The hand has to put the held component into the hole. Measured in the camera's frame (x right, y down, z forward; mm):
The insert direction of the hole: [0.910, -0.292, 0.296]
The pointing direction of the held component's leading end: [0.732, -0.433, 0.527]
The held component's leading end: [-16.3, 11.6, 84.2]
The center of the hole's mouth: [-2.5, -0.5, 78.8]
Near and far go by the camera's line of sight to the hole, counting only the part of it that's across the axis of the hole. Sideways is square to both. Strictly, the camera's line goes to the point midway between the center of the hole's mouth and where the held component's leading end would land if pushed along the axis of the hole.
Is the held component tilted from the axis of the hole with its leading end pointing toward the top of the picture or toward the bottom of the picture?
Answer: Up

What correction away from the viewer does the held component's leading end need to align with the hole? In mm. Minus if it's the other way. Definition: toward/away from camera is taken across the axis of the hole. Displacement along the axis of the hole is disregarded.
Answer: -10.4

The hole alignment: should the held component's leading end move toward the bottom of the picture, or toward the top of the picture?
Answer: Up

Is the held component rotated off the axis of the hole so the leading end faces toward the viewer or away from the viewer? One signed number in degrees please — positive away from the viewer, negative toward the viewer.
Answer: 15
